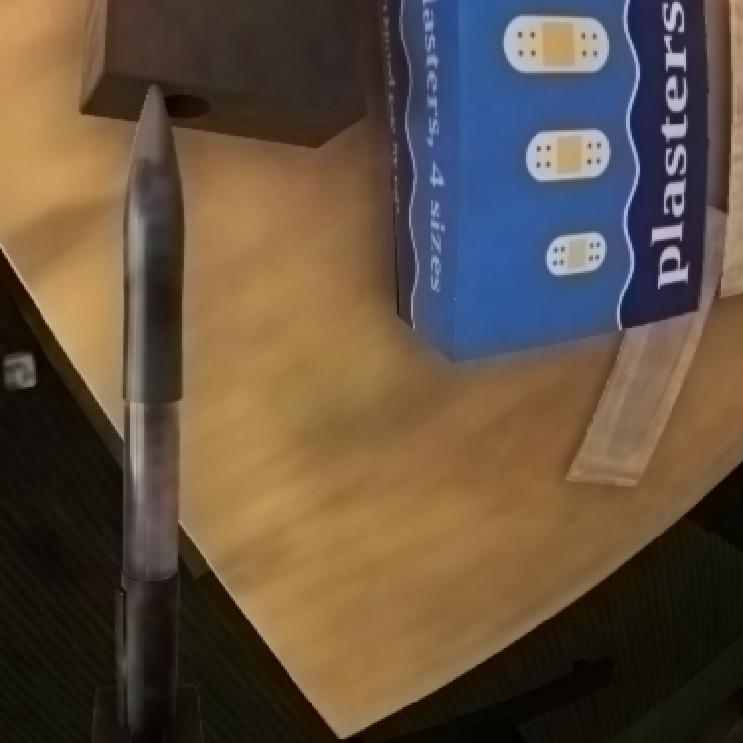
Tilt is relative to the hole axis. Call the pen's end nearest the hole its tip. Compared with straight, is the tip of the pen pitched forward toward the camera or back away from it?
The tip is pitched forward toward the camera.
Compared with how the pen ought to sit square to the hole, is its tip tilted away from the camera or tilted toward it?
Toward it
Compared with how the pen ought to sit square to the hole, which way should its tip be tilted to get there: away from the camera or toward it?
Away from the camera
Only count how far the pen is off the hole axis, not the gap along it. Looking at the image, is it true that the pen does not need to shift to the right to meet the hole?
No
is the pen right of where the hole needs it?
no
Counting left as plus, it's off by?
4.7 mm
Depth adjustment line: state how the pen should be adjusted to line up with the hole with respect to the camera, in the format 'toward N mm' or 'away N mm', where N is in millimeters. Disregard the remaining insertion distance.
away 9.4 mm
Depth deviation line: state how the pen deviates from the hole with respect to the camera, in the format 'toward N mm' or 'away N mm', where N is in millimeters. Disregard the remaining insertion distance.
toward 9.4 mm
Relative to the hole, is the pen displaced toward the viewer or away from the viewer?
Toward the viewer
